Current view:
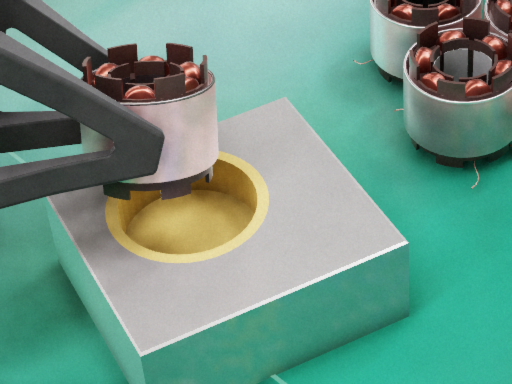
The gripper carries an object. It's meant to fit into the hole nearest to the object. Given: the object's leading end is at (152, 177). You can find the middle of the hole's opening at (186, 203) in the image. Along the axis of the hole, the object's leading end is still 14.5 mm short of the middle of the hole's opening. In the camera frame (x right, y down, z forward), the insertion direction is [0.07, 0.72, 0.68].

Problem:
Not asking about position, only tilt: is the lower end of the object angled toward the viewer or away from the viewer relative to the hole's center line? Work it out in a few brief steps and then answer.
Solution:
If it were straight, the object would be seen about 48° from end-on
It's seen about 68° from end-on
Its rear end leans 68 - 48 = 20° away from the viewer, so its lower end points toward the viewer
Answer: Toward
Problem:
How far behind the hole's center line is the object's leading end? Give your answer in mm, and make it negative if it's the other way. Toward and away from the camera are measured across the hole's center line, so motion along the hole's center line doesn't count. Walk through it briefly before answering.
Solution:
Lower end at (152, 177), hole at (186, 203)
Gap along the axis ≈ 14.5 mm
Pushed straight in, it lands at (157, 208)
Its miss has a component of 0.0 px toward the viewer
Scale that way ≈ 2.0 px/mm
Offset = 0.0 / 2.0 = 0.0 mm
Answer: 0.0
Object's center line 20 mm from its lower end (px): (148, 121)
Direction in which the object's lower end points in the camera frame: [0.03, 0.92, 0.39]
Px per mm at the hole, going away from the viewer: 2.0
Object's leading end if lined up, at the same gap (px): (182, 172)
